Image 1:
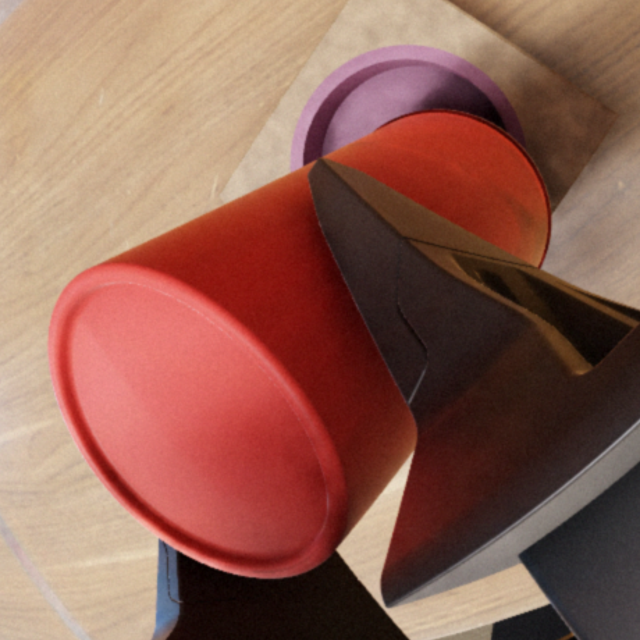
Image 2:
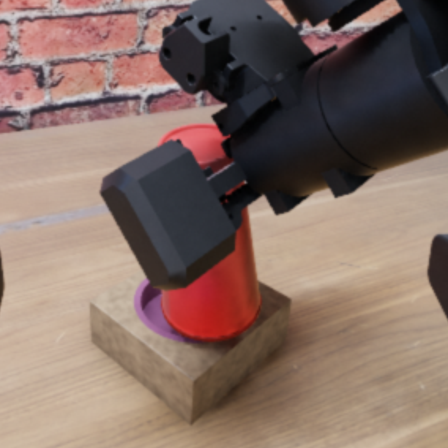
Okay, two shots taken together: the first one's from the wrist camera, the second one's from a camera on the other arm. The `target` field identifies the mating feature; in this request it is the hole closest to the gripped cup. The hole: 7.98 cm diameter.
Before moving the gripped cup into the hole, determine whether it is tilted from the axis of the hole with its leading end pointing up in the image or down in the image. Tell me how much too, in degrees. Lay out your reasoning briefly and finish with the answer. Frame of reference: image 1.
Leading end at (441, 218)
50 mm back along its center line: (390, 263)
If it were straight, that would be at (409, 243)
The difference has a component of 21.2 px down in the image
At about 3.77 px/mm, that's 21.2 / 3.77 = 5.6 mm
Its back end leans asin(5.6 / 50) = 6° that way, so its leading end points up in the image
Final answer: 6° up
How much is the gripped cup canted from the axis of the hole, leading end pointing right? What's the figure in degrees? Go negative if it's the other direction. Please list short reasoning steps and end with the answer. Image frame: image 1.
Leading end at (441, 218)
50 mm back along its center line: (390, 263)
If it were straight, that would be at (409, 243)
The difference has a component of 19.9 px left
At about 3.83 px/mm, that's 19.9 / 3.83 = 5.2 mm
Its back end leans asin(5.2 / 50) = 6° that way, so its leading end points right
Final answer: 6
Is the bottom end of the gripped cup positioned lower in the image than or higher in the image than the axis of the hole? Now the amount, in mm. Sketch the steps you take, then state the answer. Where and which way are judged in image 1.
Leading end at (441, 218), hole at (403, 166)
Gap along the axis ≈ 15.0 mm
Pushed straight in, it lands at (447, 212)
Its miss has a component of 45.3 px down in the image
Scale that way ≈ 2.71 px/mm
Offset = 45.3 / 2.71 = 16.7 mm
Final answer: 16.7 mm lower
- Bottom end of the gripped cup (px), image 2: (210, 302)
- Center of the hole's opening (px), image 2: (191, 300)
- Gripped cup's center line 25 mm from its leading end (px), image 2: (208, 276)
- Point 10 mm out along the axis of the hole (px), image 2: (191, 290)
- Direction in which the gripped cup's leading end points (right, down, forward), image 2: [0.11, 0.87, 0.49]
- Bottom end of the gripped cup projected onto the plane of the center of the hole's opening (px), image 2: (209, 317)
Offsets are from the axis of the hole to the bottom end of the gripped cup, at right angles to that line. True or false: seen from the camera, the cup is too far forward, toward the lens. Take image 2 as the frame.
True
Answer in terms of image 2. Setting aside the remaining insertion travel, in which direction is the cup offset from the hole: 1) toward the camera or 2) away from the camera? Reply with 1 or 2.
1
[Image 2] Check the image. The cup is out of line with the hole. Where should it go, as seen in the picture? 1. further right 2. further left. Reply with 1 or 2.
2
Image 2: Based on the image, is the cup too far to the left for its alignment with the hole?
No
